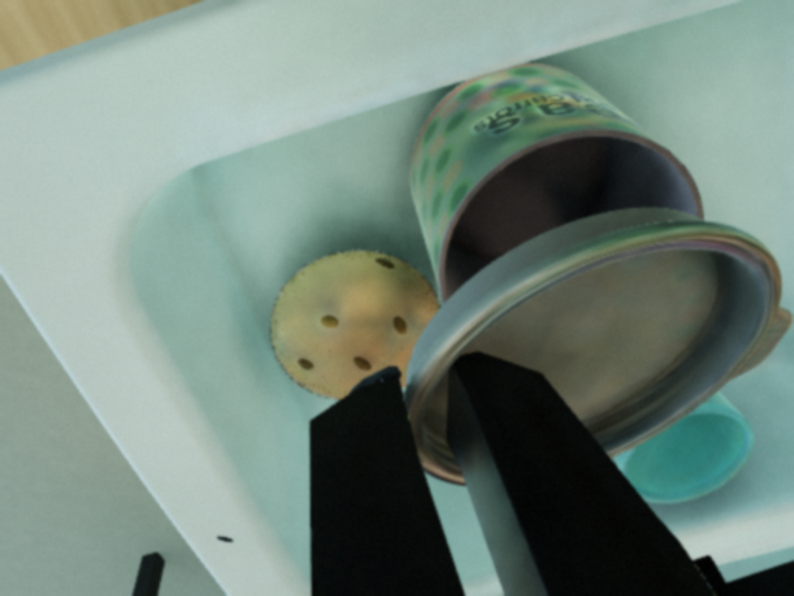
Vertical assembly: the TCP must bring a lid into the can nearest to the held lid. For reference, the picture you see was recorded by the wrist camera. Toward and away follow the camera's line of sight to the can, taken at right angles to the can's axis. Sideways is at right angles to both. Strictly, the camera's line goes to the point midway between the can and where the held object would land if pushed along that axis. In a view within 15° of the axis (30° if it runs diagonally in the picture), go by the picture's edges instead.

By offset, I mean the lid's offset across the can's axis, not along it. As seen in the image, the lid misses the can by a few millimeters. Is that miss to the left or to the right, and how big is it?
To the left, 8.5 mm

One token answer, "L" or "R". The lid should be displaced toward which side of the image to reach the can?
R

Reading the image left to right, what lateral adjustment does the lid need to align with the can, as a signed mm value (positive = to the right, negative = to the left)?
+8.5 mm

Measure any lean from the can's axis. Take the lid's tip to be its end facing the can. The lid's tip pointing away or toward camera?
toward

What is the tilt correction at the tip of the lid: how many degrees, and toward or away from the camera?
17° away from the camera

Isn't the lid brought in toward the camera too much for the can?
Yes

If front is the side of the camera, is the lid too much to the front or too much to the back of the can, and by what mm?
Too much to the front, 15.2 mm.
